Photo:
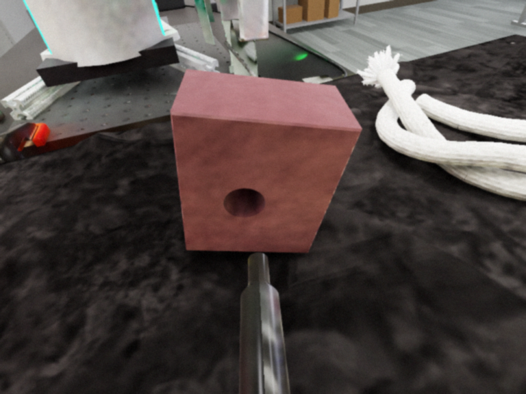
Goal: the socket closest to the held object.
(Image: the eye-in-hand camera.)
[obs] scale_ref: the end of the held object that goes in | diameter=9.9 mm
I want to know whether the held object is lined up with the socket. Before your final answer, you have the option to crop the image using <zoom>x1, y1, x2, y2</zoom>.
<zoom>130, 80, 400, 350</zoom>
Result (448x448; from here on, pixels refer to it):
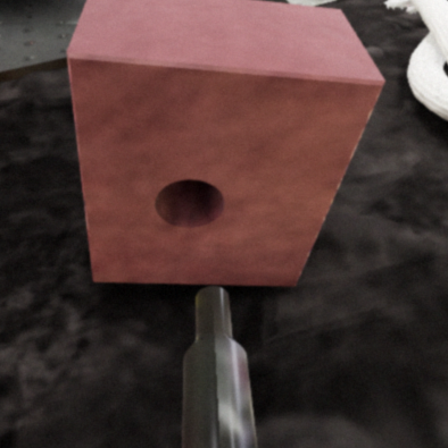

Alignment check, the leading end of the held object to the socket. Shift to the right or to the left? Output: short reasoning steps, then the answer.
Leading end at [212, 297], socket at [189, 204]
Gap along the axis ≈ 25.5 mm
Pushed straight in, it lands at [206, 198]
Its miss has a component of 16.9 px to the right
Scale that way ≈ 4.46 px/mm
Offset = 16.9 / 4.46 = 3.8 mm
Answer: left

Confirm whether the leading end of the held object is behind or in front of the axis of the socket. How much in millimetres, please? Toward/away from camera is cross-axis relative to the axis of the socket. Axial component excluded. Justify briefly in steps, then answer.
Leading end at [212, 297], socket at [189, 204]
Gap along the axis ≈ 25.5 mm
Pushed straight in, it lands at [206, 198]
Its miss has a component of 5.5 px toward the viewer
Scale that way ≈ 3.11 px/mm
Offset = 5.5 / 3.11 = 1.8 mm
Answer: in front, 1.8 mm

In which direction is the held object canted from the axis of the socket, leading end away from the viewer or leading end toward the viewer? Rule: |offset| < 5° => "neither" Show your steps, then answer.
If it were straight, the held object would be seen about 58° from end-on
It's seen about 47° from end-on
Its tail end leans 58 - 47 = 11° toward the viewer, so its leading end points away from the viewer
Answer: away
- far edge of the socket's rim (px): [191, 227]
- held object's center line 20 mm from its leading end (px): [217, 400]
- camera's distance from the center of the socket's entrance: 10.1 cm
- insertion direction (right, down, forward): [-0.06, -0.70, 0.71]
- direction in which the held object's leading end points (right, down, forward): [-0.05, -0.56, 0.83]
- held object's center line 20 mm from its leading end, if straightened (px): [218, 412]
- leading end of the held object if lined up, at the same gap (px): [191, 303]
